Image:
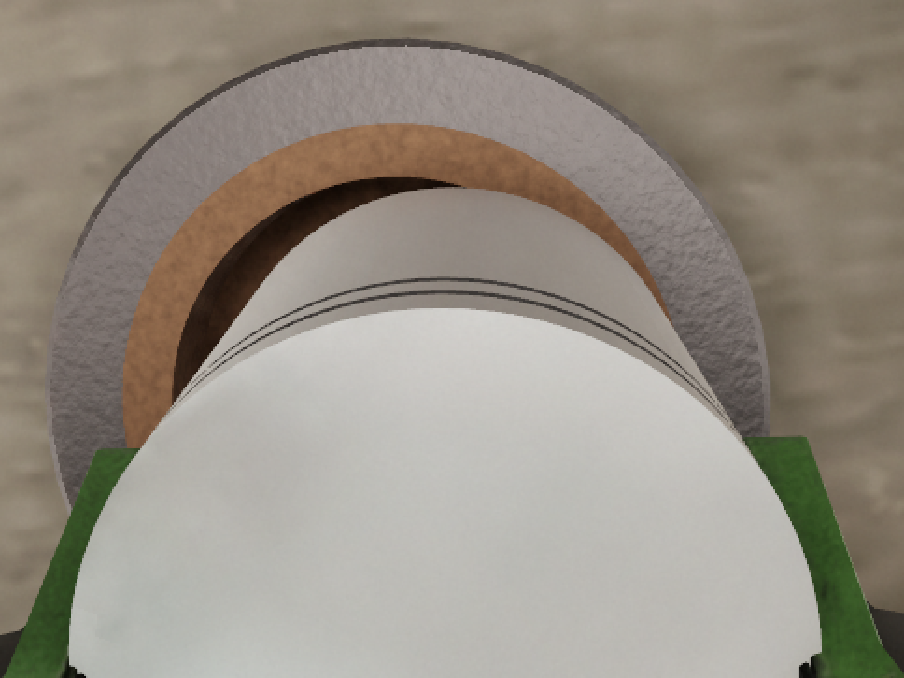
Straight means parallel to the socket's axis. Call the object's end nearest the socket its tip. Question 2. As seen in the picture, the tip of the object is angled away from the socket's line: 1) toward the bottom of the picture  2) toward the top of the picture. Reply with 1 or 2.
2
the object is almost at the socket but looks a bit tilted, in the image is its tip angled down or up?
its tip is angled up.
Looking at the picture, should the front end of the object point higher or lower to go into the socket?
lower
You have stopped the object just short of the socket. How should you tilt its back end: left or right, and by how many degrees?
Left, 4°
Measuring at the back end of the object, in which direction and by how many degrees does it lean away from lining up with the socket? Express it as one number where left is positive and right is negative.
-4°
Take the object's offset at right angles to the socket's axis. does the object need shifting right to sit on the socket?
no
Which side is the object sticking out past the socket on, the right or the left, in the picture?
right
